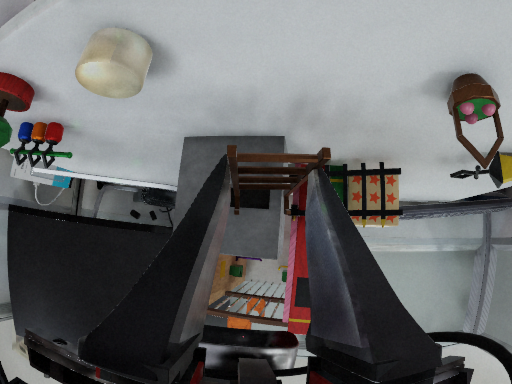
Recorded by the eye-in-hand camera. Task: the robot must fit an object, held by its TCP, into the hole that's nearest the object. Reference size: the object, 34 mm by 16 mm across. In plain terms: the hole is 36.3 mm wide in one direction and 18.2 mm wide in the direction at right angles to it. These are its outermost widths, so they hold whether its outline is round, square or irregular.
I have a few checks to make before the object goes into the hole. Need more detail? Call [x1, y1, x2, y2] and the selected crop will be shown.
[110, 90, 360, 340]
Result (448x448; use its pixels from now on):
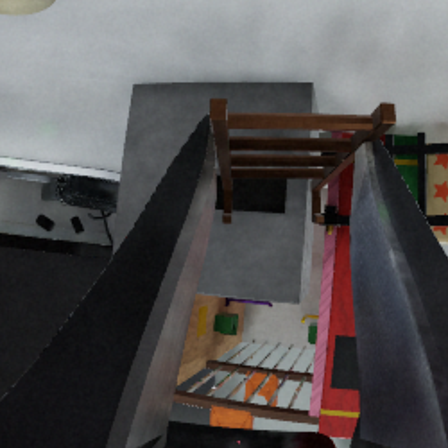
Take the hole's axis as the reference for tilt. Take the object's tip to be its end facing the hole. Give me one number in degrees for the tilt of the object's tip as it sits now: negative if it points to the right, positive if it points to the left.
+13.1°
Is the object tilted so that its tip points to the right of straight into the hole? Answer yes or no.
no
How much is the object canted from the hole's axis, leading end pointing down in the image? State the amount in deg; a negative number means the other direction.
0.9
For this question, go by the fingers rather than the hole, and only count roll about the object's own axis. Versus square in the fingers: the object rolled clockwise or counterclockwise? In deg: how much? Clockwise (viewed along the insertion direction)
counterclockwise, 5.0 deg
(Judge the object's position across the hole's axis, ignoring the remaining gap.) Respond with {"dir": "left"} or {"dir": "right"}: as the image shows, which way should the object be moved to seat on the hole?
{"dir": "left"}
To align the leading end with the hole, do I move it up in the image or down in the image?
up
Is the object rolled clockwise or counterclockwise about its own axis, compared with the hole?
counterclockwise
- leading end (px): (271, 201)
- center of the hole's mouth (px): (240, 187)
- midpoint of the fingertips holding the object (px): (294, 129)
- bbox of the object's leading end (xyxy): [223, 180, 319, 223]
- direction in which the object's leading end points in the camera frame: [-0.05, 0.17, 0.98]
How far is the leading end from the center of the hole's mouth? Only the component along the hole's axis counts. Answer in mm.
Unclear from this far: probably 5 to 23 mm. A closer look would settle it.
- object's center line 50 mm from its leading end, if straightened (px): (240, 178)
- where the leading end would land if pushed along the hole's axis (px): (276, 205)
